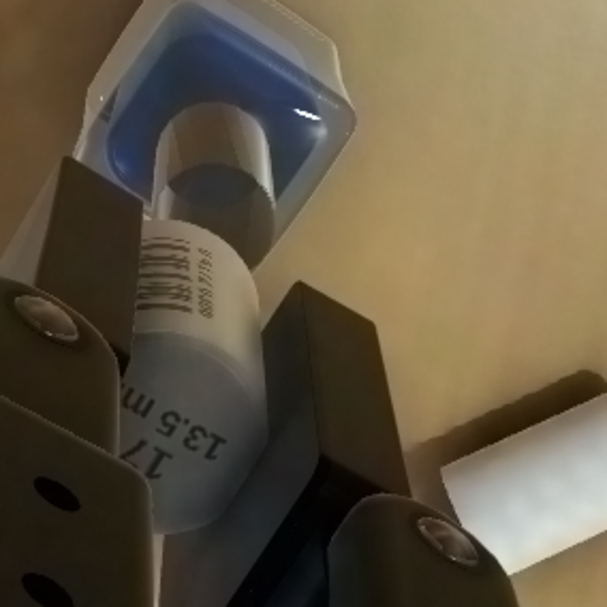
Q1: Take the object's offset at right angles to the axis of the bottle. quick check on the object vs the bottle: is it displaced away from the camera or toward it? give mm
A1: toward the camera, 2 mm

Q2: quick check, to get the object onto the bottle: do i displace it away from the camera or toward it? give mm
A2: away from the camera, 2 mm

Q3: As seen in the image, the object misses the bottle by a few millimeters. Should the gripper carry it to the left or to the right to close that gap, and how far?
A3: To the right, 5 mm

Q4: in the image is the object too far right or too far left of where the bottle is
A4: too far left
